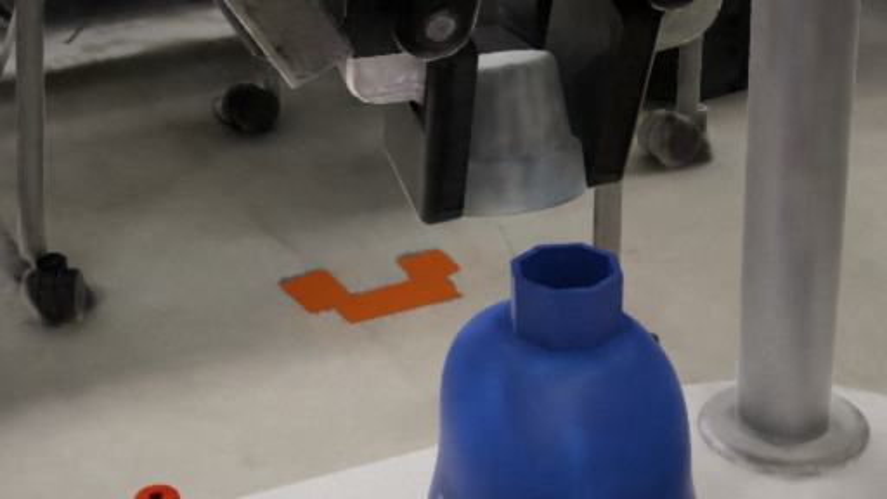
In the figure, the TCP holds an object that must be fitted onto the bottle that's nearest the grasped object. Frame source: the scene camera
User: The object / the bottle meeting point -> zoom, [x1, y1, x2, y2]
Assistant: [360, 20, 770, 430]
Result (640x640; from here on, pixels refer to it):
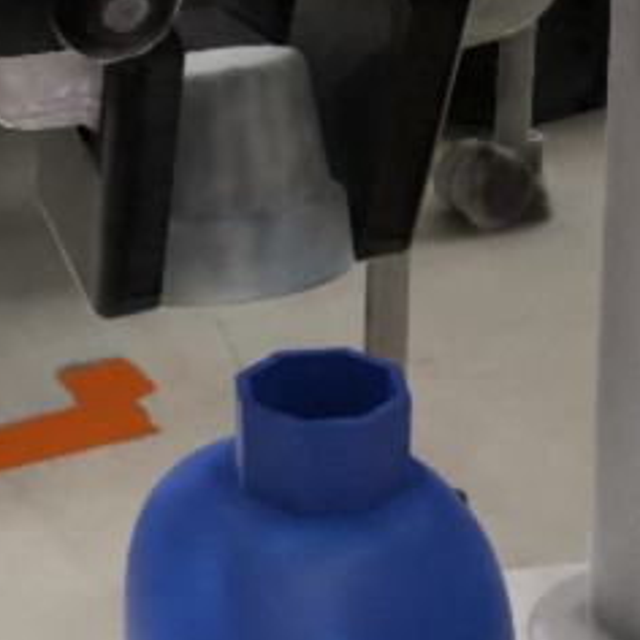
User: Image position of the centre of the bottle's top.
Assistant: (323, 385)
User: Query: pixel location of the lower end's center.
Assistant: (239, 280)
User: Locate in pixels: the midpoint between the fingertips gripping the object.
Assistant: (220, 226)
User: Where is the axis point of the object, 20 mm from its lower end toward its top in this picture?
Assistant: (214, 93)
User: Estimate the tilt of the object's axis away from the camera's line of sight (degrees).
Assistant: 78.0°
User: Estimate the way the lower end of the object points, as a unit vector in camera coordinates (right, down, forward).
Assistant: [0.14, 0.96, 0.23]
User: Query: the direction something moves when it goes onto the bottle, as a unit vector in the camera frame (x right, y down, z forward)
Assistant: [0.02, 0.89, 0.45]
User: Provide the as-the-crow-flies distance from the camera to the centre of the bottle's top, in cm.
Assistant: 28.7 cm
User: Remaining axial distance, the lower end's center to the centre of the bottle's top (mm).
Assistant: 13.9 mm
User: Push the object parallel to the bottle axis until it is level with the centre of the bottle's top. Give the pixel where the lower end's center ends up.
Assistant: (239, 397)
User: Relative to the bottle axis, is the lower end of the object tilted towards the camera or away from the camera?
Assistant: Towards
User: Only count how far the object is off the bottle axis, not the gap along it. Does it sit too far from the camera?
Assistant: No.
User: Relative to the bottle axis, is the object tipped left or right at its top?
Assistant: Left
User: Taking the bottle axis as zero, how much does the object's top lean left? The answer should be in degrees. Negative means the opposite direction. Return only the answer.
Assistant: 7.4
